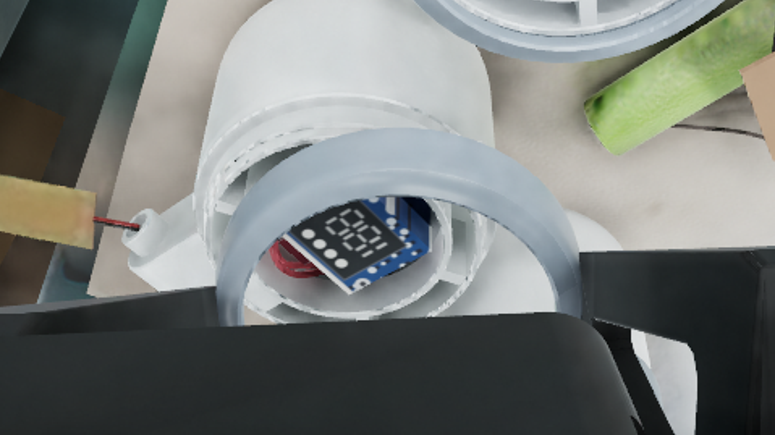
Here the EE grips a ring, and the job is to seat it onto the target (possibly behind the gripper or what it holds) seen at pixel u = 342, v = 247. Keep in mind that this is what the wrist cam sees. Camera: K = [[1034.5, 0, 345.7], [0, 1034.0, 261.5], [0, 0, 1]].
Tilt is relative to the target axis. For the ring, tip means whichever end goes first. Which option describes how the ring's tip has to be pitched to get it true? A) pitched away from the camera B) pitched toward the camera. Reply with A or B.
B
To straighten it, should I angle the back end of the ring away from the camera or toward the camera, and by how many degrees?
Away from the camera, 9 degrees
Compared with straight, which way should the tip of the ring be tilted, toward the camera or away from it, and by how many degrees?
Toward the camera, 9°
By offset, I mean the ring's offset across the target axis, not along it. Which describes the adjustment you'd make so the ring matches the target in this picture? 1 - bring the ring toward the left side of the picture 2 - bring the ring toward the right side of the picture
1
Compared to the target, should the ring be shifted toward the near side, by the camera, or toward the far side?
Toward the far side, 9 mm.
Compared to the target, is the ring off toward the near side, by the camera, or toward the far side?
Toward the near side, 9 mm.
